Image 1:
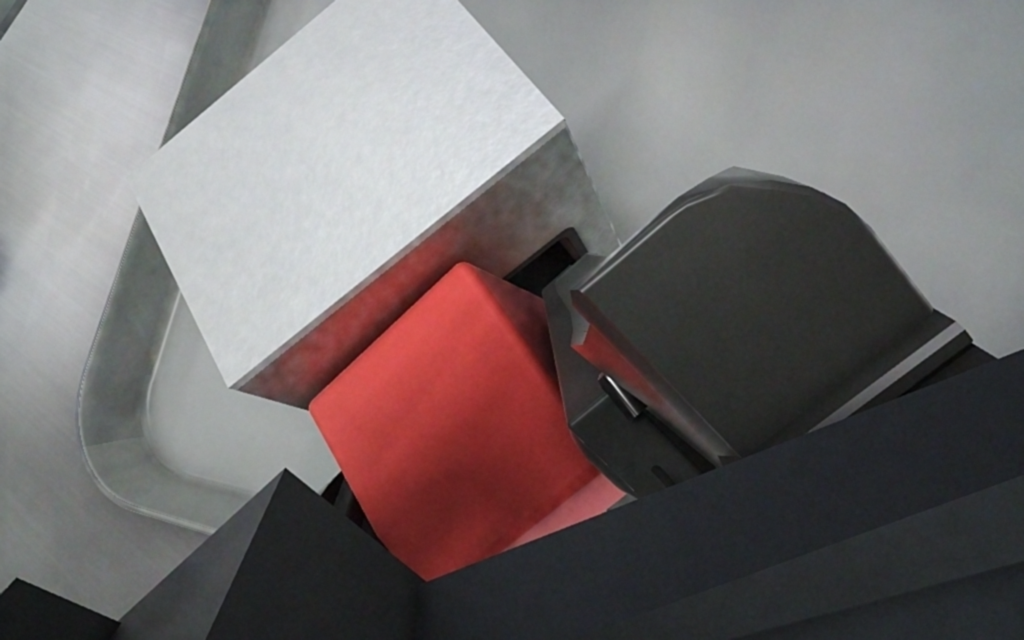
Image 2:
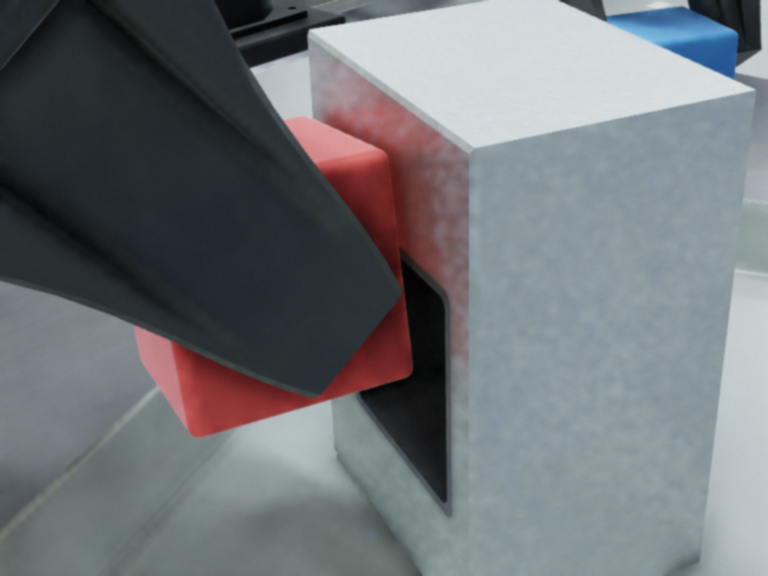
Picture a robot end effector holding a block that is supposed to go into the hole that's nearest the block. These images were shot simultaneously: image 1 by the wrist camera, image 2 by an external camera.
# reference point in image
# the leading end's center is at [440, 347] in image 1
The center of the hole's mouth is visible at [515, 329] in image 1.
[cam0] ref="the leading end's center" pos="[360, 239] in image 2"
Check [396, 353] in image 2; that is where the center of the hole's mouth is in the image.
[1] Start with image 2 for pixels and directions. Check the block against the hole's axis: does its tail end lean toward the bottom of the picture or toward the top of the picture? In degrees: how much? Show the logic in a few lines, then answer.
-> Leading end at [360, 239]
10 mm back along its center line: [305, 253]
If it were straight, that would be at [304, 251]
The difference has a component of 1.1 px toward the bottom of the picture
At about 6.08 px/mm, that's 1.1 / 6.08 = 0.2 mm
Its tail end leans asin(0.2 / 10) = 1° that way, so its leading end points toward the top of the picture
Answer: down, 1°
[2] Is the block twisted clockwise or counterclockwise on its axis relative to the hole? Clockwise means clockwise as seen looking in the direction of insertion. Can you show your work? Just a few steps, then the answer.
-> Across its leading end, its midline runs from [346, 129] to [374, 342]
Matched to the hole, that would run from [353, 134] to [367, 335]
So it's rolled about 9° counterclockwise
Answer: counterclockwise
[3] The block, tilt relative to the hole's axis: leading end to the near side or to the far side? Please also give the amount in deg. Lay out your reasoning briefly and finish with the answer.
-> Leading end at [360, 239]
10 mm back along its center line: [305, 253]
If it were straight, that would be at [304, 251]
The difference has a component of 0.2 px to the far side
At about 1.78 px/mm, that's 0.2 / 1.78 = 0.1 mm
Its tail end leans asin(0.1 / 10) = 1° that way, so its leading end points to the near side
Answer: near side, 1°
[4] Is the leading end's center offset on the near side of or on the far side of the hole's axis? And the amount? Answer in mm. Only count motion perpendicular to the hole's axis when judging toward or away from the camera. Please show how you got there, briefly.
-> Image 2: leading end at [360, 239], hole at [396, 353]
Image 1: leading end at [440, 347], hole at [515, 329]
Let g be the gap along the axis, d the offset away from image 2's camera, and s the offset downward in image 2
s ≈ -19.9 mm
In image 2 it looks 0.9 mm out along the axis: 0.94 g + 0.34 d + 0.02 s = 0.9
In image 1 it looks -12.8 mm across the axis (right is positive): -0.81 d + 0.59 s = -12.8
Solving: g = 0.9 mm, d = 1.3 mm
Answer: far side, 1.3 mm
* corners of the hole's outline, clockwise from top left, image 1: [400, 364], [566, 234], [607, 301], [477, 402]
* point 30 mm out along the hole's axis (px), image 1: [605, 453]
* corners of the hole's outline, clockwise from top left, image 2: [348, 207], [444, 300], [447, 507], [358, 395]
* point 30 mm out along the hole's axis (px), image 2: [224, 399]
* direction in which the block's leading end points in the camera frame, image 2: [0.91, -0.24, 0.33]
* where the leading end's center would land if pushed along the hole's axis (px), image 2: [365, 238]
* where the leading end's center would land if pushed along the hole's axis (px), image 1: [437, 344]
